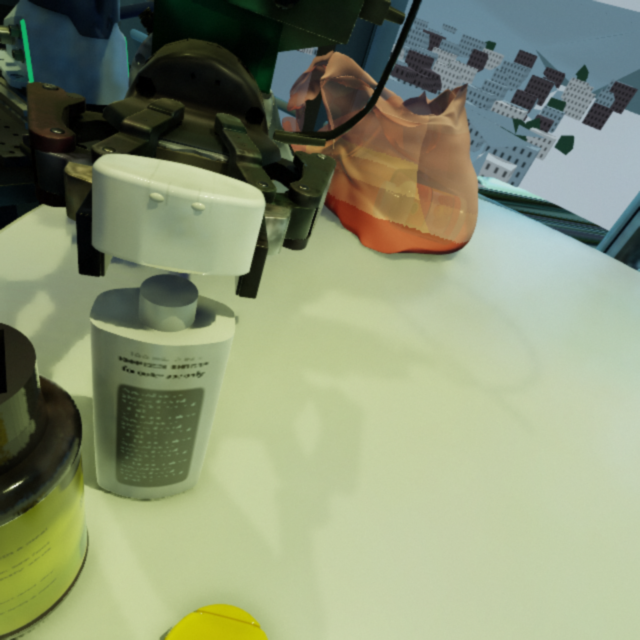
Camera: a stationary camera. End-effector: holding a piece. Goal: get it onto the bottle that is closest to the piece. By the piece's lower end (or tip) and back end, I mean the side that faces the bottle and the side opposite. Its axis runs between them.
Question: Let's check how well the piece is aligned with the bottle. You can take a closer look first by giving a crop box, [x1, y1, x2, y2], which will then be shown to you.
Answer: [50, 70, 300, 320]
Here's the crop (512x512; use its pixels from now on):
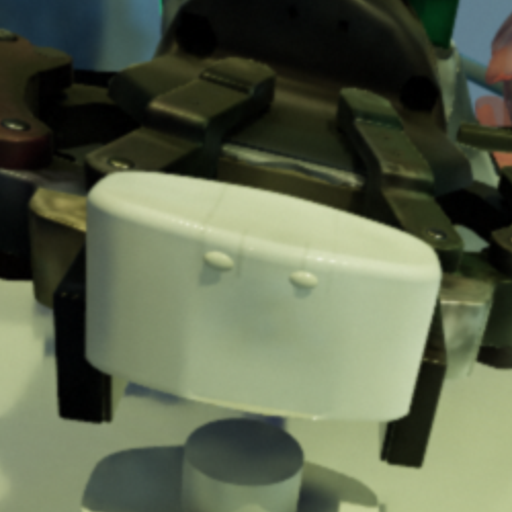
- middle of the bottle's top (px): [245, 450]
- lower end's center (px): [258, 370]
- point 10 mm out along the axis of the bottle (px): [251, 398]
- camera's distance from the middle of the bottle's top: 14.7 cm
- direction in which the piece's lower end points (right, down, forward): [-0.27, 0.84, 0.47]
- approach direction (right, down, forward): [-0.29, 0.76, 0.59]
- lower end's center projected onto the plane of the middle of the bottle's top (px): [250, 441]

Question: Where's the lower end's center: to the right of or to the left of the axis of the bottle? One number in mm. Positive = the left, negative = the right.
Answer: -1

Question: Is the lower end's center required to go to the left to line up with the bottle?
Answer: yes

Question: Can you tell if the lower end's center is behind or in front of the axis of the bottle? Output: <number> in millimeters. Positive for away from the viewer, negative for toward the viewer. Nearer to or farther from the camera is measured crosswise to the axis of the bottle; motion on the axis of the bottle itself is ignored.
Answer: 3

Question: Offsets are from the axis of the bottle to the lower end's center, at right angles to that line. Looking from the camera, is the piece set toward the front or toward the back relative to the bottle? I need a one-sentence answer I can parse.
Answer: It is set toward the back.

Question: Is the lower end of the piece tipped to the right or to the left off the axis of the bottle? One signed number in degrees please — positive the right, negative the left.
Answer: -1

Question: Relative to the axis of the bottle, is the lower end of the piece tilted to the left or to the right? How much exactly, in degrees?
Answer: left, 1°

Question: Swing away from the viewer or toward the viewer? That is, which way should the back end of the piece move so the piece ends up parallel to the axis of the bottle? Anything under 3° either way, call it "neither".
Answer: toward

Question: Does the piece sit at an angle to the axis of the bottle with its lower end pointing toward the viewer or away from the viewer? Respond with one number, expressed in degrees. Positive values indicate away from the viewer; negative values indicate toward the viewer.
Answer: -8
